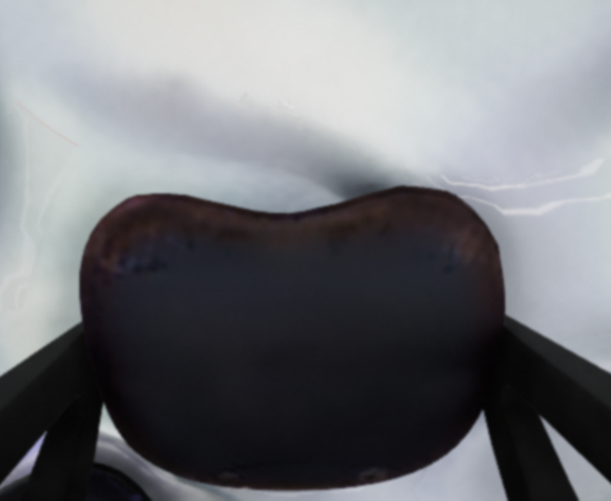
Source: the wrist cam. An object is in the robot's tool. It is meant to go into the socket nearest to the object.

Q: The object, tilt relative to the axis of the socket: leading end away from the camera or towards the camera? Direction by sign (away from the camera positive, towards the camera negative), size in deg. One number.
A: -1
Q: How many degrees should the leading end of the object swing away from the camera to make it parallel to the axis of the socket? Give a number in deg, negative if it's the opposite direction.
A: 1
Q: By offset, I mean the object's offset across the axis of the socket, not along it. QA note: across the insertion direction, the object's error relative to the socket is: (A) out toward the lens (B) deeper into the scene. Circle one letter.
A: A
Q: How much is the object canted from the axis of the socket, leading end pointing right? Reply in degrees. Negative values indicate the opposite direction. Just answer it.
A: -1
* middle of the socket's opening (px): (263, 345)
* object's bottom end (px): (287, 352)
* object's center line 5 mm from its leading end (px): (287, 371)
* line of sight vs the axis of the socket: 42°
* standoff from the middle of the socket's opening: 11 mm
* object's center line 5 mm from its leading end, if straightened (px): (287, 370)
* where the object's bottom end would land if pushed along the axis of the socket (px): (288, 317)
